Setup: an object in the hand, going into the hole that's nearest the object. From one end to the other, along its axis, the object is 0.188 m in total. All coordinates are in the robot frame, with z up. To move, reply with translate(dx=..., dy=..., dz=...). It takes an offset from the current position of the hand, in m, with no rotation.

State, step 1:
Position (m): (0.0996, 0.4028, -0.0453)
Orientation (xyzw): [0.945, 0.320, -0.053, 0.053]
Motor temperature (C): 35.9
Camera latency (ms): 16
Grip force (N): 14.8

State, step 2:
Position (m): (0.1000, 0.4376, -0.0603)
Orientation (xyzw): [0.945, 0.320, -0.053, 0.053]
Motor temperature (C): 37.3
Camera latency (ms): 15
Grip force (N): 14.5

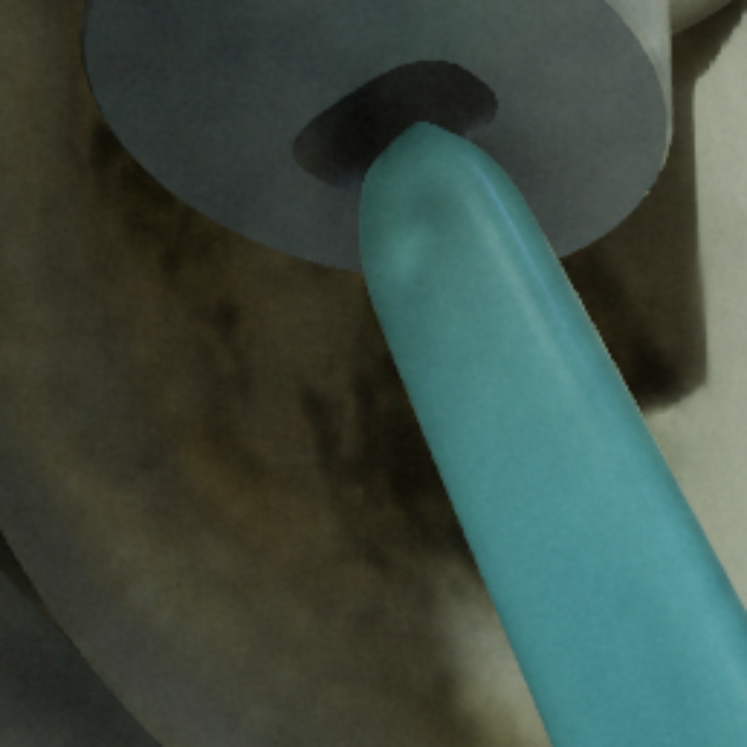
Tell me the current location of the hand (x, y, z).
(0.1000, 0.4376, -0.0603)
